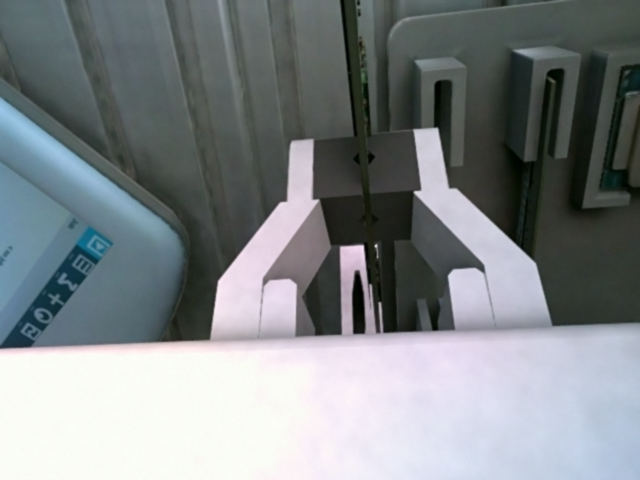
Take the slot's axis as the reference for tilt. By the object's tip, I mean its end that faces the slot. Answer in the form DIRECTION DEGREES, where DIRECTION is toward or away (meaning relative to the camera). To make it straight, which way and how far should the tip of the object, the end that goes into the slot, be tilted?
away 5.4

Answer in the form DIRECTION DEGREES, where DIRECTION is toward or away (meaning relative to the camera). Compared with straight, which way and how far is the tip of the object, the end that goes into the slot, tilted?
toward 5.4

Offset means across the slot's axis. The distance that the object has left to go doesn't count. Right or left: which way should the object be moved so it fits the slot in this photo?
left

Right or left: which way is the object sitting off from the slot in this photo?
right

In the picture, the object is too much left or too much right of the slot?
Too much right
